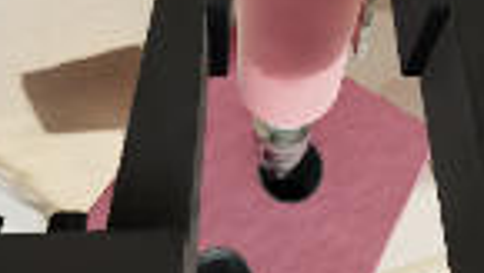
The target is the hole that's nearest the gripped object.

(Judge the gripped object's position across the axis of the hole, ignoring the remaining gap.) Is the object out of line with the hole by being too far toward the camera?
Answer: No
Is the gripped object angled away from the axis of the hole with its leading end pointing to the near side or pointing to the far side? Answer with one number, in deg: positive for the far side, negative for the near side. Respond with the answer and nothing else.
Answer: -0.1
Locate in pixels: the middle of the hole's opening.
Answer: (290, 168)
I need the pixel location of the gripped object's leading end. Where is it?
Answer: (279, 148)
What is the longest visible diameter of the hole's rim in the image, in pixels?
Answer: 65 px
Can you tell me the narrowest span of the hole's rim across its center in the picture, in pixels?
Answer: 61 px
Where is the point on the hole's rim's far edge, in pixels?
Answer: (295, 137)
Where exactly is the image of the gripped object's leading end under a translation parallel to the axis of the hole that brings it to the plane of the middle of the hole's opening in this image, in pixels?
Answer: (277, 160)
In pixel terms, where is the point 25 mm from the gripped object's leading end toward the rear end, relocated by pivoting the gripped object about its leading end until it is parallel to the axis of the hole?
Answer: (284, 115)
